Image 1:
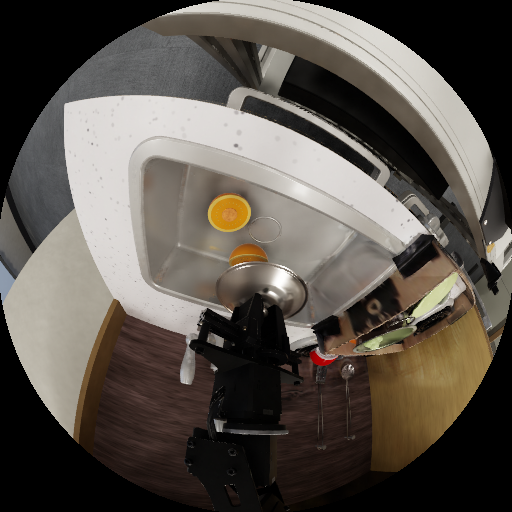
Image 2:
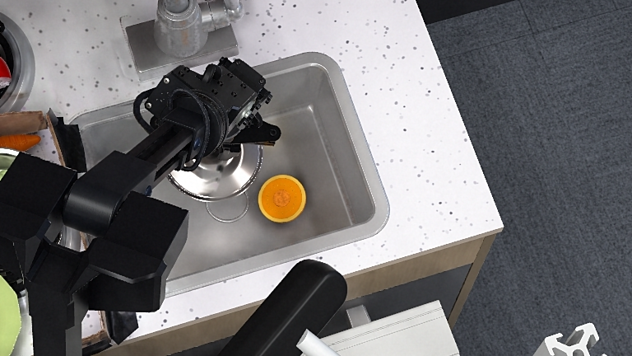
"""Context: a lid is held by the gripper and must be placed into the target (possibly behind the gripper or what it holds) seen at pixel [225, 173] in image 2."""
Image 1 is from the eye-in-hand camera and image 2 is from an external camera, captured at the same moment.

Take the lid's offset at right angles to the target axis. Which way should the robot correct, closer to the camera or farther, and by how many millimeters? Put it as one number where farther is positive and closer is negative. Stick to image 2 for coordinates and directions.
-17.1 mm
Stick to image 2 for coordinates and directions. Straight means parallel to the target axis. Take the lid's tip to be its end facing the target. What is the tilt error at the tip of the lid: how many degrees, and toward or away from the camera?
5° away from the camera
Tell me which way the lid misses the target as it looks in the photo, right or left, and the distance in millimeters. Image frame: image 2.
Left, 10.3 millimeters
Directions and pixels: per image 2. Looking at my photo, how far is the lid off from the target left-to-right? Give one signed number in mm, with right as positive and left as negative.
-10.3 mm
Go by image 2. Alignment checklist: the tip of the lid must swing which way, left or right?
right
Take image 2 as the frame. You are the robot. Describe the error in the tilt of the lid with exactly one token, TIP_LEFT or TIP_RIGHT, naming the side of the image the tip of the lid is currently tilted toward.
TIP_LEFT
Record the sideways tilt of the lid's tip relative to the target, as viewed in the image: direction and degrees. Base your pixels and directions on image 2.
Left, 7°
